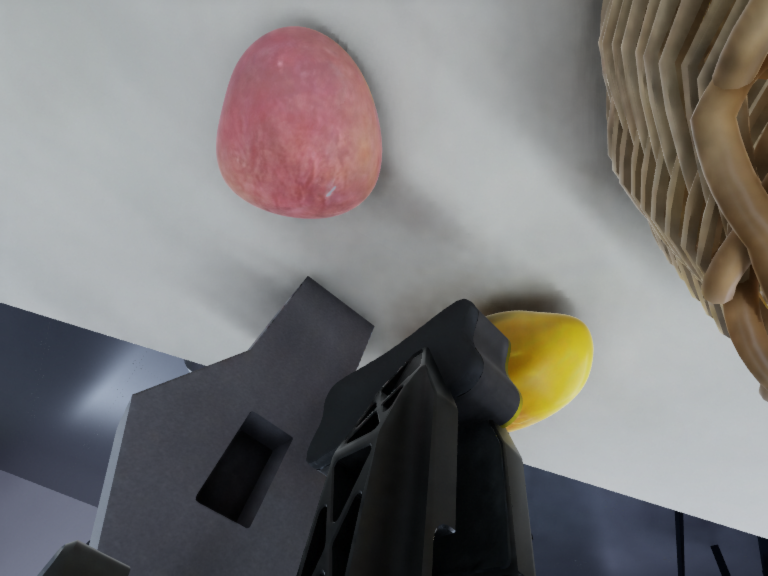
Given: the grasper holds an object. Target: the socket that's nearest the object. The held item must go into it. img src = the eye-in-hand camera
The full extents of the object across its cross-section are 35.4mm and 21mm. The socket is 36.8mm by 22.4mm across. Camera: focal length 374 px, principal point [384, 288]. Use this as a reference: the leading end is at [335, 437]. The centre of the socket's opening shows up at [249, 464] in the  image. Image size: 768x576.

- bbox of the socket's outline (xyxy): [193, 409, 294, 530]
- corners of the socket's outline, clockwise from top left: [251, 409], [294, 437], [248, 530], [193, 499]
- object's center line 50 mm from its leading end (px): [440, 378]
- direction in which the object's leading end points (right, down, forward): [-0.69, 0.55, 0.47]
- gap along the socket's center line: 33 mm
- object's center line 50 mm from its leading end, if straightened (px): [424, 389]
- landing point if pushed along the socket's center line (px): [296, 459]
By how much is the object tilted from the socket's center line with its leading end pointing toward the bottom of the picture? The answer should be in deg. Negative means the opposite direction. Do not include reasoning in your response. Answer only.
0
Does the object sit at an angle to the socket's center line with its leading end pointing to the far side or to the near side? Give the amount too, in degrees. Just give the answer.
near side, 11°
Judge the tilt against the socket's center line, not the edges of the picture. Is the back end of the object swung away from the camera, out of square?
Yes
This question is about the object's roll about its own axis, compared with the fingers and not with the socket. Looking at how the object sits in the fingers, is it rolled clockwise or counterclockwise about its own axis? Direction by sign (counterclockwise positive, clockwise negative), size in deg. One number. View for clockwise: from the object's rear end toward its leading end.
0
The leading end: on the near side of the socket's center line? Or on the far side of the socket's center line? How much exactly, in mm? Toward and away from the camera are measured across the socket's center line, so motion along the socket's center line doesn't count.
far side, 18 mm
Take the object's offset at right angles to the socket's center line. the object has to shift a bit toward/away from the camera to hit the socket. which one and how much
toward, 18 mm
